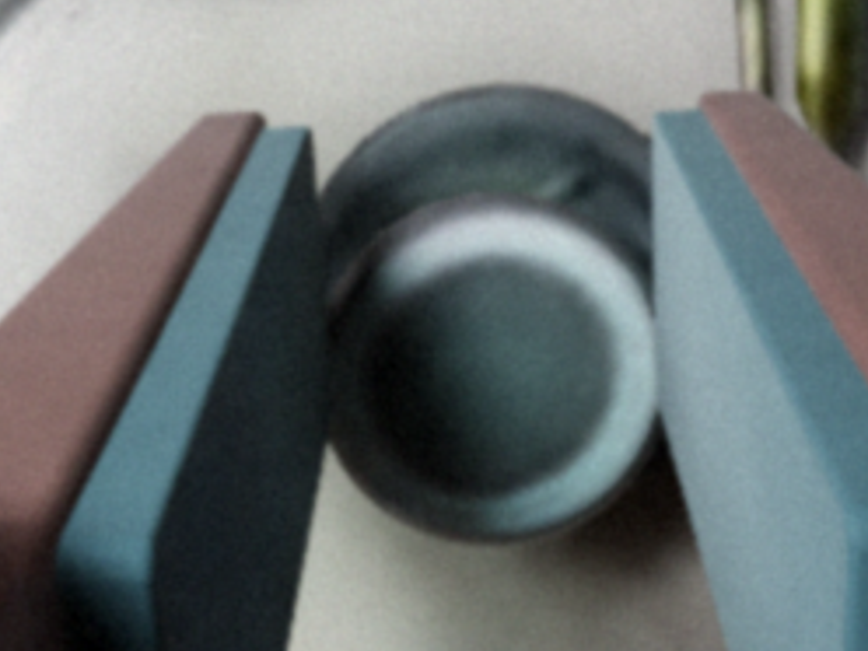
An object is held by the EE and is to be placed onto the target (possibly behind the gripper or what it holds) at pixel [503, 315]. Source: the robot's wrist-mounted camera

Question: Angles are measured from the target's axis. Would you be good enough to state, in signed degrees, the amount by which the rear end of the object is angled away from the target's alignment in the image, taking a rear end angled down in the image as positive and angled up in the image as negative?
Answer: -6°
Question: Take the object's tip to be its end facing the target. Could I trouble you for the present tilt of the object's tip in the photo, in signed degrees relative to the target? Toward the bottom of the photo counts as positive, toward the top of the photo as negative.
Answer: +6°
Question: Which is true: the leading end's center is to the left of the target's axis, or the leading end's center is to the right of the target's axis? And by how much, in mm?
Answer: 0 mm
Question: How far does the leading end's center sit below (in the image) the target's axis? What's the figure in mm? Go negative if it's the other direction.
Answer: 2
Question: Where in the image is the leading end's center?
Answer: (493, 368)
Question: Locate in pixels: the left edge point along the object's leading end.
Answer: (316, 367)
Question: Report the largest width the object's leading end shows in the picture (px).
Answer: 354 px
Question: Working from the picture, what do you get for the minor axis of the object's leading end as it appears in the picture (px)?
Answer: 342 px
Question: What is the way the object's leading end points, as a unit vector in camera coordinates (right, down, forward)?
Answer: [-0.01, -0.14, 0.99]
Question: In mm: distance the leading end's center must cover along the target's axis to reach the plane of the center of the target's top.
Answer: Unclear when looking along the axis: roughly 2 to 16 mm. A side view would settle it.
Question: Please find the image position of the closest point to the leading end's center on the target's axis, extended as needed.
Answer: (496, 345)
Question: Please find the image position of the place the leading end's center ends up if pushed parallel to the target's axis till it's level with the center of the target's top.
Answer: (501, 337)
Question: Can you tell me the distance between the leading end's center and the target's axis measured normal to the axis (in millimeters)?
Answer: 2 mm
